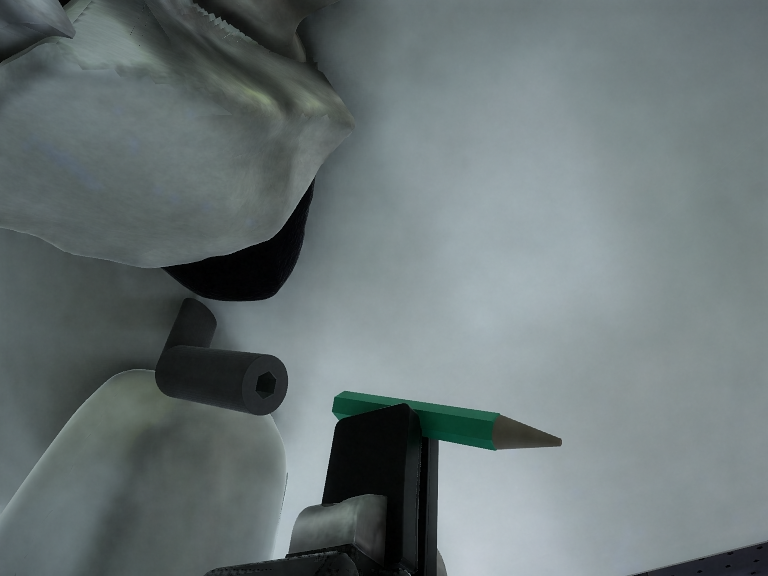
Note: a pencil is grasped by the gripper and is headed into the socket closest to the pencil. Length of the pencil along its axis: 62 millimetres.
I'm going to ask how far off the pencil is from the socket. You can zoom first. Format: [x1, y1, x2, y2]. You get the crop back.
[170, 340, 380, 550]
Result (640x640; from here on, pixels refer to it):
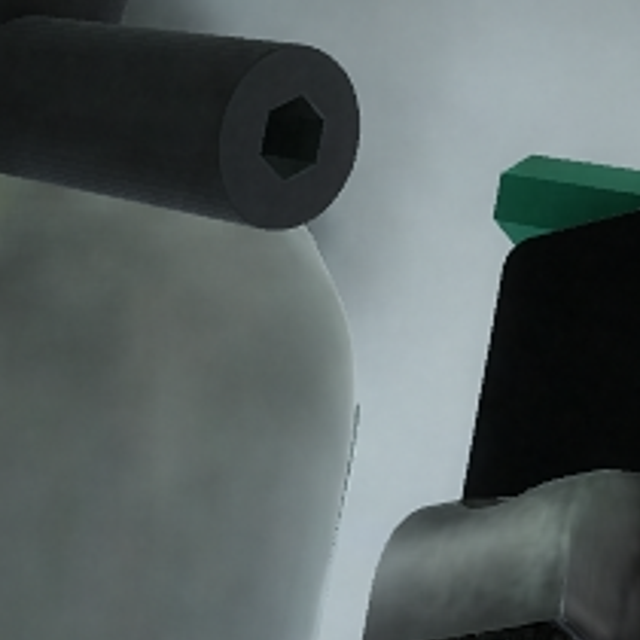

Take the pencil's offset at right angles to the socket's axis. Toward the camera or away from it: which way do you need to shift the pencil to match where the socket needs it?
Away

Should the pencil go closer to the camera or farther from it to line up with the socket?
Farther

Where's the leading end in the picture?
(519, 199)

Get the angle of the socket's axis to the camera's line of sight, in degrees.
42°

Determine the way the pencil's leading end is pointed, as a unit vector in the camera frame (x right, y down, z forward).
[-0.80, 0.01, 0.60]

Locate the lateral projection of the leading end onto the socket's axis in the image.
(540, 176)

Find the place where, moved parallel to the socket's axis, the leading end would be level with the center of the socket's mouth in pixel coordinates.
(271, 156)
